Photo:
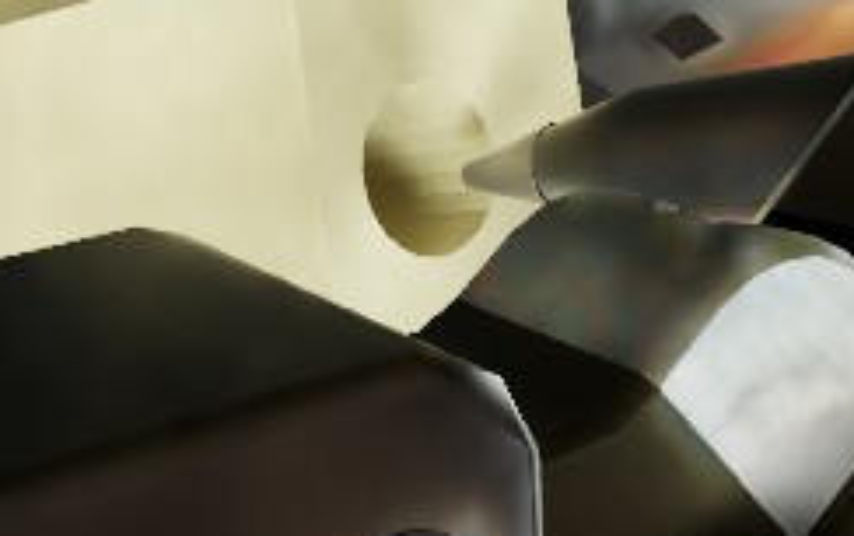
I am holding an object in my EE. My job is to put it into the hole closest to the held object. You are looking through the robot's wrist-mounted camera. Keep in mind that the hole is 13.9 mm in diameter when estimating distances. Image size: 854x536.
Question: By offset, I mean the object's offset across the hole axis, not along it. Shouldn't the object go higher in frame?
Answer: Yes
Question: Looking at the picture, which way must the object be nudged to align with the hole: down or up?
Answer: Up
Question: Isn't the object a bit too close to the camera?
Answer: No
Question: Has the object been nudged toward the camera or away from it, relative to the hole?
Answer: Away from it
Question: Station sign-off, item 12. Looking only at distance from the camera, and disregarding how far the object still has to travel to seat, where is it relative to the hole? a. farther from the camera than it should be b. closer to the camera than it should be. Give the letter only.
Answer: a
